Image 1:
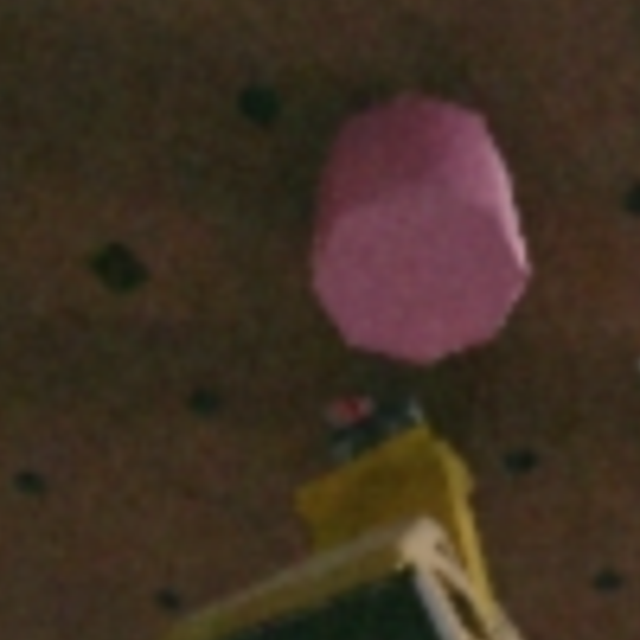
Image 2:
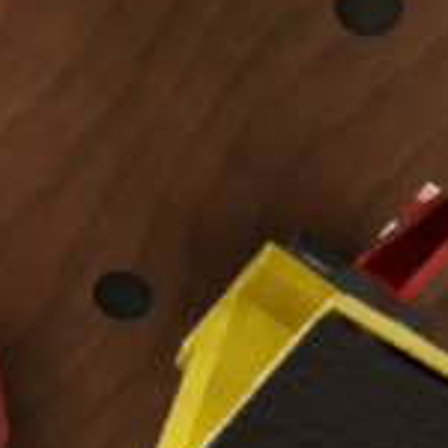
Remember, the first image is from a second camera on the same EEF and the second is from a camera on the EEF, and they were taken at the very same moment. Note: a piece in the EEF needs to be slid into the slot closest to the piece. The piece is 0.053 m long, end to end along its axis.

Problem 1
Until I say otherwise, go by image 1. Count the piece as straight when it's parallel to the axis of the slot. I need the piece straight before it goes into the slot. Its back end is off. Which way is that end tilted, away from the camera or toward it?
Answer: Toward the camera.
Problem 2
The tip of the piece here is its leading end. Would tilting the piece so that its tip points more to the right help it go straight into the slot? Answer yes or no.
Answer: yes
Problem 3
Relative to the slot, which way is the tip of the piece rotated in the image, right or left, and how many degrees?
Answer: Left, 7.4 degrees
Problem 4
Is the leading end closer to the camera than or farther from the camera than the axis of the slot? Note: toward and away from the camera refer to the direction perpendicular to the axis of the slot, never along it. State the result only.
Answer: closer
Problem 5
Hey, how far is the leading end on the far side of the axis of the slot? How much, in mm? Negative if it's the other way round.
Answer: -5.1
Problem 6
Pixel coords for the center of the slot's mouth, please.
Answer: (367, 432)
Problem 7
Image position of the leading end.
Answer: (373, 420)
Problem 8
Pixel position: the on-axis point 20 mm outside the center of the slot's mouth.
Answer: (362, 520)
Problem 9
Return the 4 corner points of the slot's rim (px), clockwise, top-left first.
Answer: (317, 408), (361, 389), (415, 454), (373, 472)
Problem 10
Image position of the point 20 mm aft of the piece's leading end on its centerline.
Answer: (386, 505)
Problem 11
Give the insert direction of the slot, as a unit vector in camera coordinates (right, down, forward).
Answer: [-0.01, -0.61, 0.79]
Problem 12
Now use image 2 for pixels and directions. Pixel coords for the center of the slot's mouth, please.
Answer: (408, 269)
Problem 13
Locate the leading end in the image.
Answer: (354, 287)
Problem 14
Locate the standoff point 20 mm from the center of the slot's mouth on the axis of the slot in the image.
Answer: (402, 399)
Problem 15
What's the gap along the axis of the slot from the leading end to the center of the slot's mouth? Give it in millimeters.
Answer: 2.2 mm
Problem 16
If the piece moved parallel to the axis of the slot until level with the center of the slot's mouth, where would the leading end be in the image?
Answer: (355, 274)
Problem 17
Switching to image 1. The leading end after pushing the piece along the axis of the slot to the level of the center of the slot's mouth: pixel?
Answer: (374, 411)
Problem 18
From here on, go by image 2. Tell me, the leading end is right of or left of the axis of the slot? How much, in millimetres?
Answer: left, 5.1 mm
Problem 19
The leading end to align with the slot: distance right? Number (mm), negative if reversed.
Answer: +5.1
